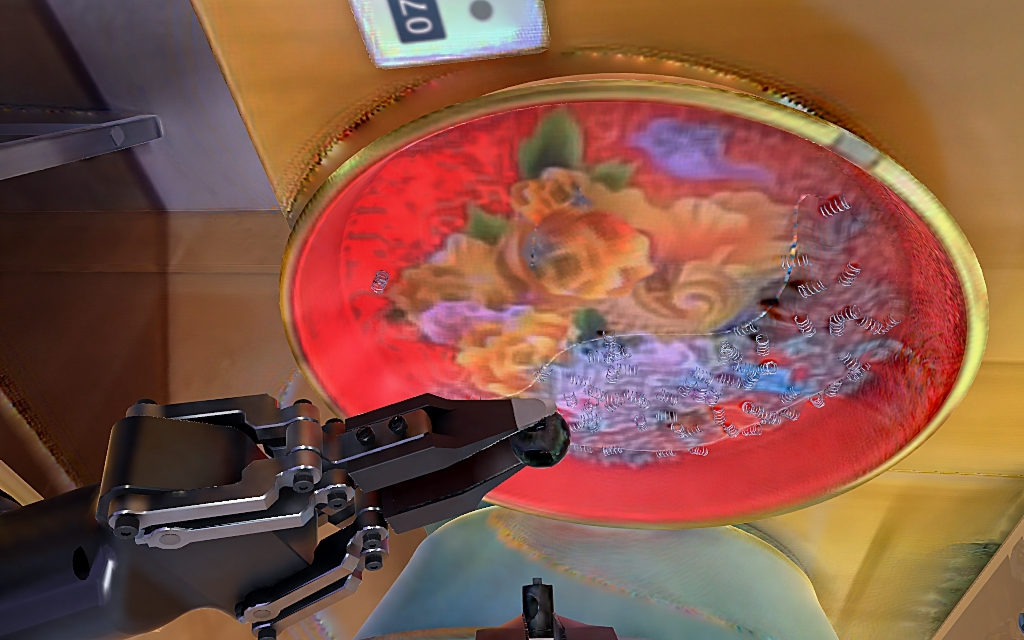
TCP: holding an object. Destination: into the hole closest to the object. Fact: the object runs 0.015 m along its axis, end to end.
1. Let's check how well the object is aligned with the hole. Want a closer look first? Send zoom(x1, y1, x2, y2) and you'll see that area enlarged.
zoom(420, 350, 710, 640)
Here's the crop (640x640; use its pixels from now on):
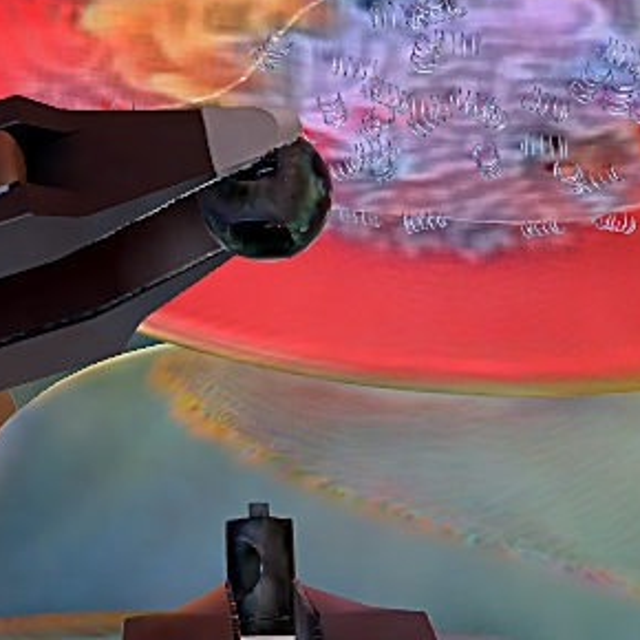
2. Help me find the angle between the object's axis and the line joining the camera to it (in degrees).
82
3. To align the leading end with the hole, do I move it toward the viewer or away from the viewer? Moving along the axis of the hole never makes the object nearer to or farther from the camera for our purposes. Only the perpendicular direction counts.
Toward
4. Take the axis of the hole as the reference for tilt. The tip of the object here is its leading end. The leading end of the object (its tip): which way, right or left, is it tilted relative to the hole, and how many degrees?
Left, 9°
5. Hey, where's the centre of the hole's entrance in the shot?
[260, 238]
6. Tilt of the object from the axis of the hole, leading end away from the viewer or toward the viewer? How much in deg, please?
14 deg toward
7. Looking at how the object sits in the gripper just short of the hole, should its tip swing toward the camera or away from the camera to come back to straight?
Its tip should swing 14° away from the camera.
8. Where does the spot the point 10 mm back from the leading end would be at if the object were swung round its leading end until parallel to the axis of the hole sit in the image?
[249, 585]
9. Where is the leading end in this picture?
[258, 503]
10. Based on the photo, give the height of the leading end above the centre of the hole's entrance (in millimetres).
35.2
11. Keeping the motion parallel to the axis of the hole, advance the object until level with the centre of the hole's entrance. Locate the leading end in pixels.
[286, 249]
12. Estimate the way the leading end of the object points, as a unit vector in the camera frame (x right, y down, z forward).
[-0.03, -0.90, 0.43]
